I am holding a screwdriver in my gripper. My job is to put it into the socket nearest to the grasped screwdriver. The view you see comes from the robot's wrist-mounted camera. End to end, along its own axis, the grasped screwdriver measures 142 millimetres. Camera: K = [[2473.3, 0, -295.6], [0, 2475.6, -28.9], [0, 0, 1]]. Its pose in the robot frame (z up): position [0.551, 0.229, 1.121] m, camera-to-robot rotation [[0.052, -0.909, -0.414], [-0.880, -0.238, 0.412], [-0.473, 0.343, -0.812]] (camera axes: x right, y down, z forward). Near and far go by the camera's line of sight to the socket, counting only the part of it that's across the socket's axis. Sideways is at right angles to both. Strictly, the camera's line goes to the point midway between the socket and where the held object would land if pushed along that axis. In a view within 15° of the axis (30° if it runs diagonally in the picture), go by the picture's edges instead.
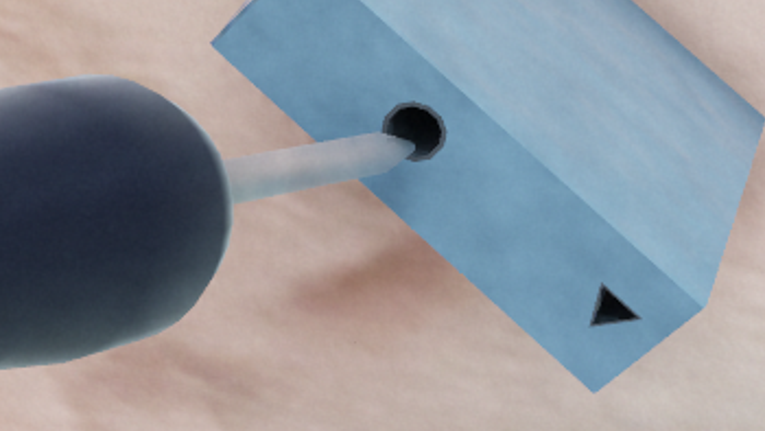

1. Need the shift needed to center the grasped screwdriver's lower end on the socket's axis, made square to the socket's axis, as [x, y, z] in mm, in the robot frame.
[0.1, 0.4, 0.0]
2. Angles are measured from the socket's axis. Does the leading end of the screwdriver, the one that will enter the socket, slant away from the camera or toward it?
away
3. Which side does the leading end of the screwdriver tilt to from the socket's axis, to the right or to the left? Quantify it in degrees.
Right, 16.9°
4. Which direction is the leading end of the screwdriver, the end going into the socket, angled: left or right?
right
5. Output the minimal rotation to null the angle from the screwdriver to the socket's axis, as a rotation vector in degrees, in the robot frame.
[13, -15, 0]
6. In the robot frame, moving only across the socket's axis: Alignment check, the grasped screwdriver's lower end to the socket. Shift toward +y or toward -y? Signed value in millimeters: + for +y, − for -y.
0
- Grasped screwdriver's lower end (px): (409, 146)
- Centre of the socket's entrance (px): (413, 131)
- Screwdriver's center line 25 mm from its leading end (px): (295, 171)
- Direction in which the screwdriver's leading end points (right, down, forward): [0.63, -0.03, 0.78]
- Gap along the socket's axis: 3 mm
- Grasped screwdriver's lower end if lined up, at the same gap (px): (405, 145)
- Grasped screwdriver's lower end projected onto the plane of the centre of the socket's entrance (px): (417, 133)
